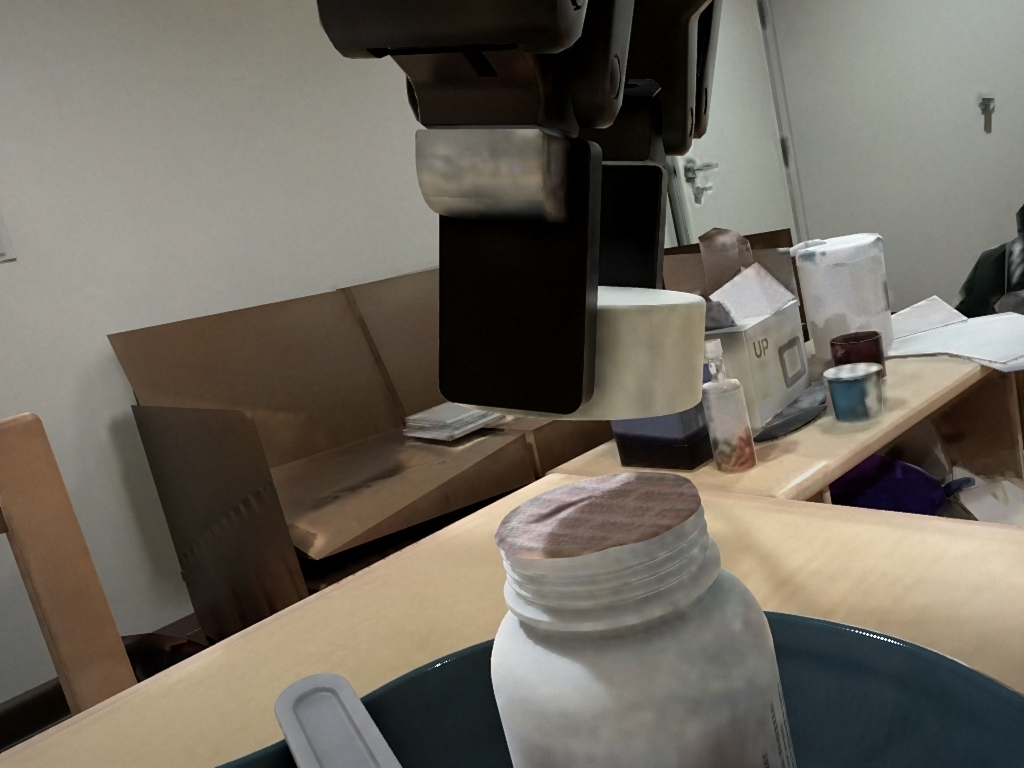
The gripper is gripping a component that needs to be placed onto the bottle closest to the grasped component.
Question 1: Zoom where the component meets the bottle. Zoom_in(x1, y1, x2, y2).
zoom_in(320, 280, 770, 730)
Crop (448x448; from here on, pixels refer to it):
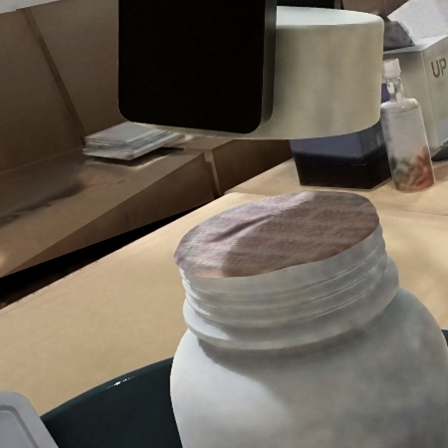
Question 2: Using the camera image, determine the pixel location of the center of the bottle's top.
[276, 228]
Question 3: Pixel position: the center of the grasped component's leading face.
[248, 111]
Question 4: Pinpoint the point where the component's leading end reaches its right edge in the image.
[377, 114]
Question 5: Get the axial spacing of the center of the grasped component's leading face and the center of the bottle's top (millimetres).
22 mm
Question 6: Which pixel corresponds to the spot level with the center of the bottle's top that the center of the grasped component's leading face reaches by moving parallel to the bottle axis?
[274, 229]
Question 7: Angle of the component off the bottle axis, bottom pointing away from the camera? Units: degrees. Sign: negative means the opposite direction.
-1
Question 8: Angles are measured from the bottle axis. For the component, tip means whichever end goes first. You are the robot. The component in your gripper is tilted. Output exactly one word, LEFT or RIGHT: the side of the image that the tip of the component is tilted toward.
LEFT
